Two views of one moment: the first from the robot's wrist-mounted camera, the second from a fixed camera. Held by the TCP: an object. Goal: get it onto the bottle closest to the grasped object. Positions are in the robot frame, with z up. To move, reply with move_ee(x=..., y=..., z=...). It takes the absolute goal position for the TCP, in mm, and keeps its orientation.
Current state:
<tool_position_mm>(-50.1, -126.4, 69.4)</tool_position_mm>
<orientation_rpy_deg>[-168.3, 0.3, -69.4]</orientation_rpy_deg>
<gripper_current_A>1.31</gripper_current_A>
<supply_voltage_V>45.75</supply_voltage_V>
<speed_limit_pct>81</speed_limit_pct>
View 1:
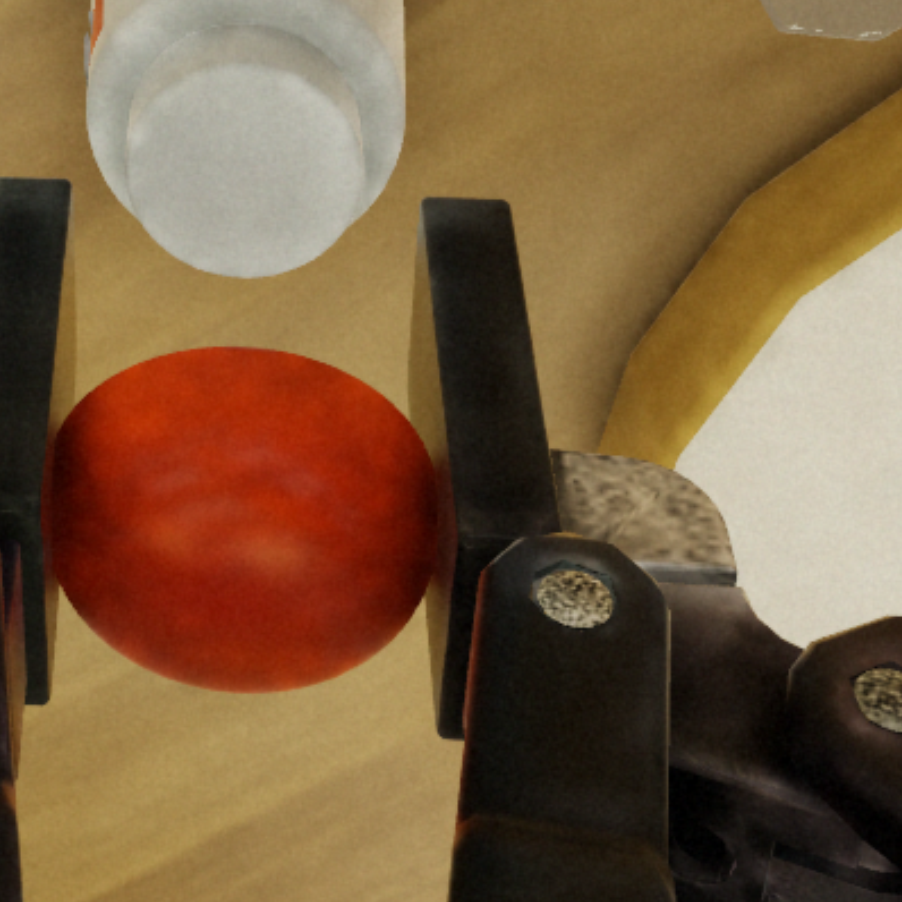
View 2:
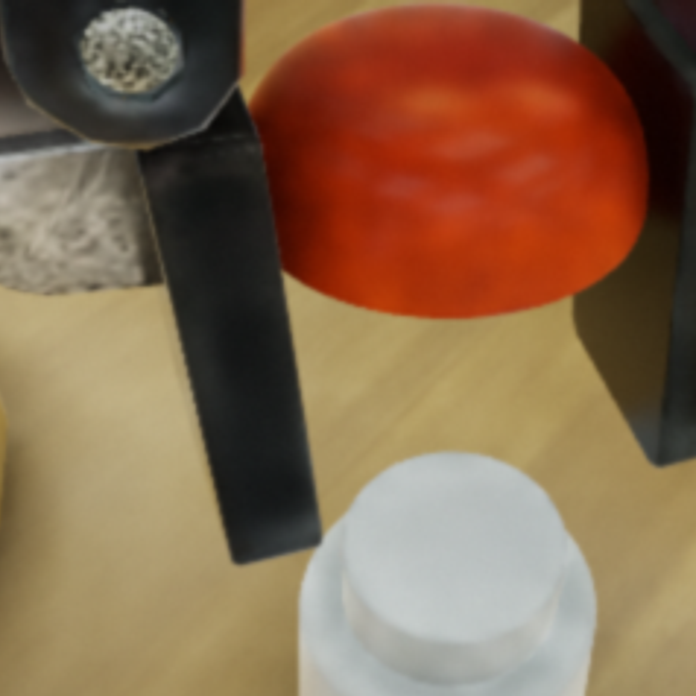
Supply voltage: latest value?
45.75 V
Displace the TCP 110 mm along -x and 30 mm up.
move_ee(x=-160.1, y=-126.4, z=99.4)
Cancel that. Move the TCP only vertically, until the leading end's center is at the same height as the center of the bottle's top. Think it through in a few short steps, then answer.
Now at (-50.1, -126.4, 69.4)
Move by (0.0, 0.0, -39.5)
x: -50.1 + 0.0 = -50.1
y: -126.4 + 0.0 = -126.4
z: 69.4 - 39.5 = 29.9
=> move_ee(x=-50.1, y=-126.4, z=29.9)
